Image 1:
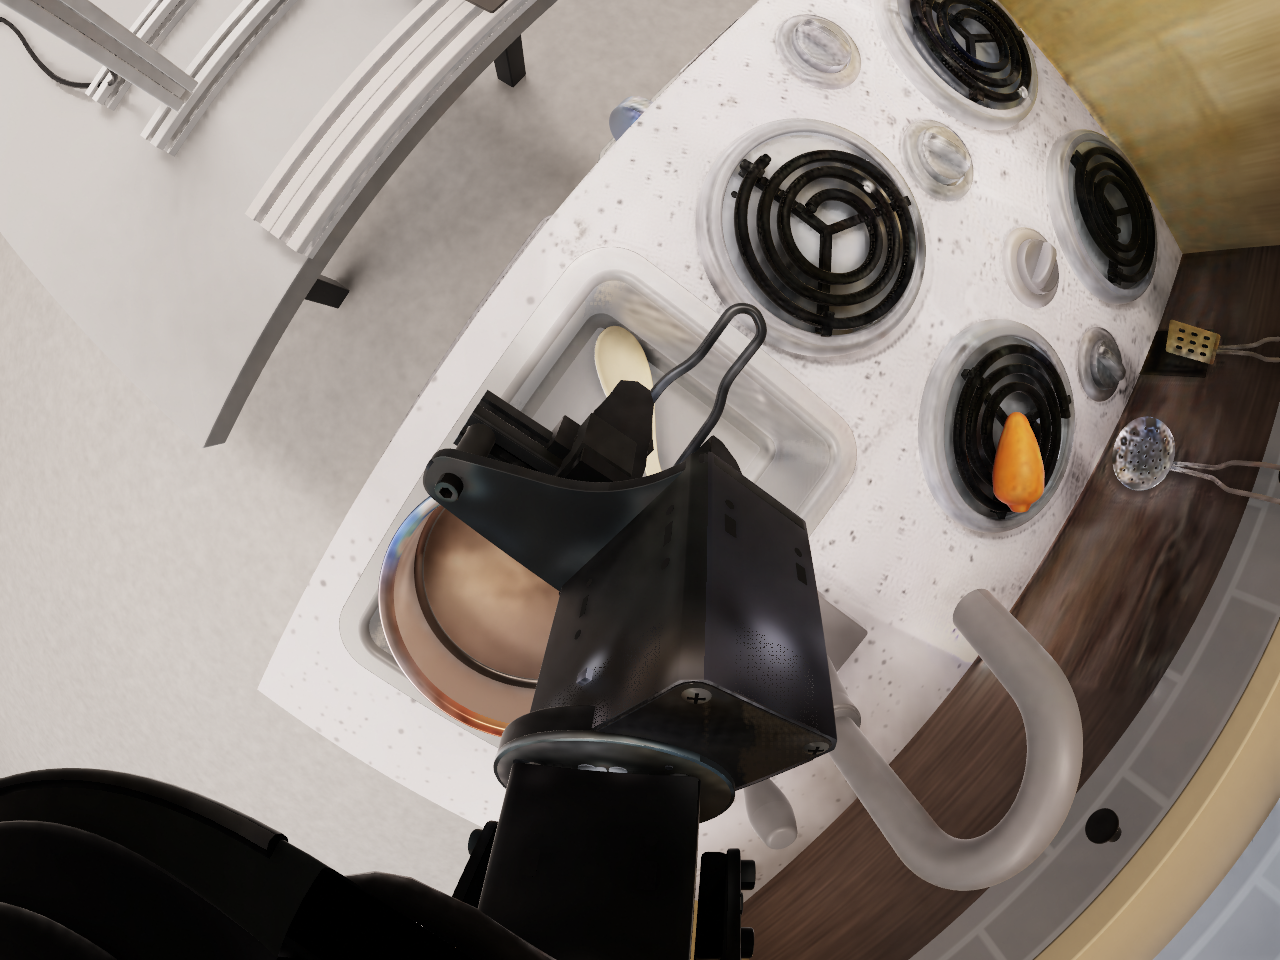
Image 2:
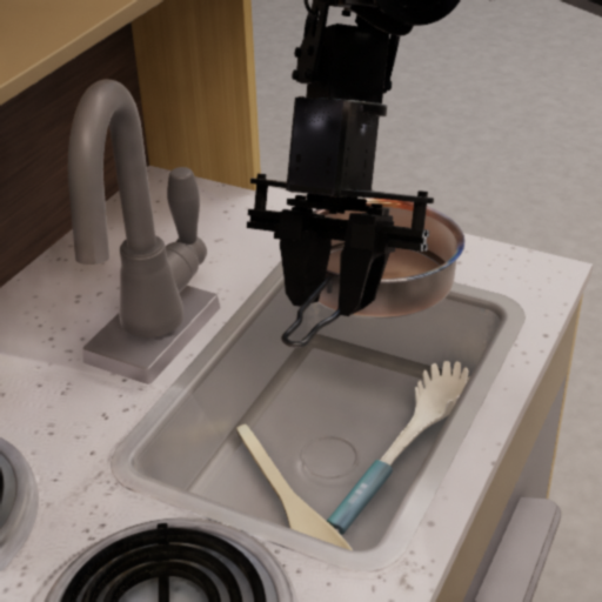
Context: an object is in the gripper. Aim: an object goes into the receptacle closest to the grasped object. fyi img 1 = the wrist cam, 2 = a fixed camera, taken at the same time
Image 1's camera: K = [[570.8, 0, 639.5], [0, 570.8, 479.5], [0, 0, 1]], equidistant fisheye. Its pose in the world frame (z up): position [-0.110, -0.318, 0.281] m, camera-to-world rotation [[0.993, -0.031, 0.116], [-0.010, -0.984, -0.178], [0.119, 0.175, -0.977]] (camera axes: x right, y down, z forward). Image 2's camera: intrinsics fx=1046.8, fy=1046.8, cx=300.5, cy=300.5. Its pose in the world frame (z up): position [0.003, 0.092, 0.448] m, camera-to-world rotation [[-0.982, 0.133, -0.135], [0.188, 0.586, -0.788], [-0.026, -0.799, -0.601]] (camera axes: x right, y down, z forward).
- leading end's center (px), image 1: (536, 582)
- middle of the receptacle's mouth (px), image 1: (594, 552)
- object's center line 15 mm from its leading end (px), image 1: (533, 601)
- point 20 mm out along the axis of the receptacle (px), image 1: (596, 564)
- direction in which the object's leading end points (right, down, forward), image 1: [-0.09, -0.26, 0.96]
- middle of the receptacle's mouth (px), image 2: (331, 380)
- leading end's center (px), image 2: (376, 280)
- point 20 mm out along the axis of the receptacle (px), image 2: (331, 356)
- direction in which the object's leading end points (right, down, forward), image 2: [0.01, 0.85, 0.53]
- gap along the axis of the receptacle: 87 mm
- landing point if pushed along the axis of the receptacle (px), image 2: (374, 392)
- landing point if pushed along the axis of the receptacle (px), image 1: (546, 521)
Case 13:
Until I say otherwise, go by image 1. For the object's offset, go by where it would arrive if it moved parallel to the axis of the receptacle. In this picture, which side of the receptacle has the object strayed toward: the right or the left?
It has strayed toward the left.
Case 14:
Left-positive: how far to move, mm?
-24 mm
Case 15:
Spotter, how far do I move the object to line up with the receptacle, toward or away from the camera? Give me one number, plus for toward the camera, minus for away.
-16 mm
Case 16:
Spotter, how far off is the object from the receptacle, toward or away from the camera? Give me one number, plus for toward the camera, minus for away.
+16 mm
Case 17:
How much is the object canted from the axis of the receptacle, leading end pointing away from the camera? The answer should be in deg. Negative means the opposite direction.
-4.7
